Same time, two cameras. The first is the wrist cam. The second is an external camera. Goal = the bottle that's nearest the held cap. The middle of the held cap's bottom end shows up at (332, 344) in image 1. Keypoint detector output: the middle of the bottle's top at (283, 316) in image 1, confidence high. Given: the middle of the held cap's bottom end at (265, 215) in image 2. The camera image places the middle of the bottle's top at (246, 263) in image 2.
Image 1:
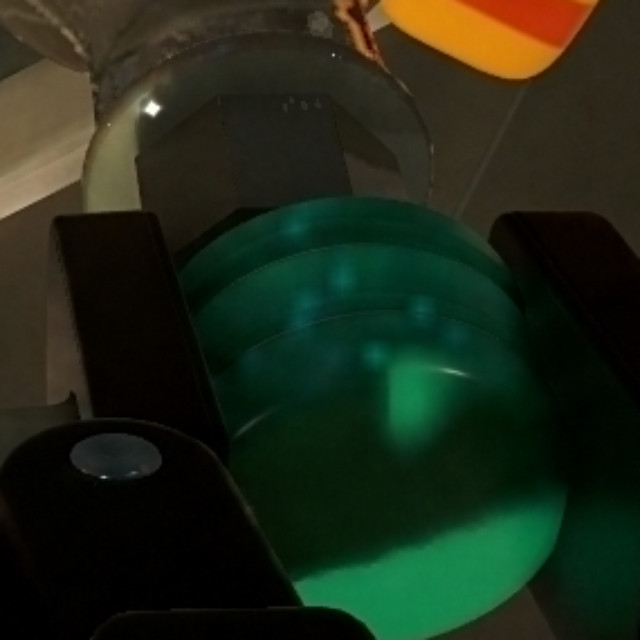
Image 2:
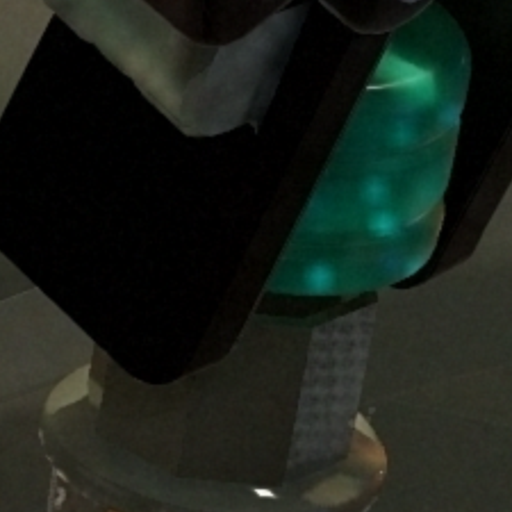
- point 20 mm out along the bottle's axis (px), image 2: (289, 24)
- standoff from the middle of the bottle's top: 5.7 mm
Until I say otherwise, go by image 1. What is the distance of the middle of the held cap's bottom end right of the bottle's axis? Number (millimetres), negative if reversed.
2.8
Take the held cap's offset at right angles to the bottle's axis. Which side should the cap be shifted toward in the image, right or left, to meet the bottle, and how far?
Left, 2.8 mm
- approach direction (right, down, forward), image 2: [-0.18, 0.89, 0.43]
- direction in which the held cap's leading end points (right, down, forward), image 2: [-0.20, 0.88, 0.44]
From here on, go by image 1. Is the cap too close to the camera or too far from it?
Too close
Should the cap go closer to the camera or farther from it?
Farther
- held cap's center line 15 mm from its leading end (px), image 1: (368, 498)
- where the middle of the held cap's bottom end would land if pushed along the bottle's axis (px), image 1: (319, 289)
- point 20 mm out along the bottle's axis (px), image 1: (325, 522)
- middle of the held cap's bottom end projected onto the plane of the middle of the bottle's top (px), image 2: (252, 283)
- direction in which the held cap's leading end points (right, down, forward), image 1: [-0.02, -0.58, 0.81]
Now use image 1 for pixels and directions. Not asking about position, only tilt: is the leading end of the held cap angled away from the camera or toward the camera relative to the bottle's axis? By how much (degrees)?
away, 1 degree
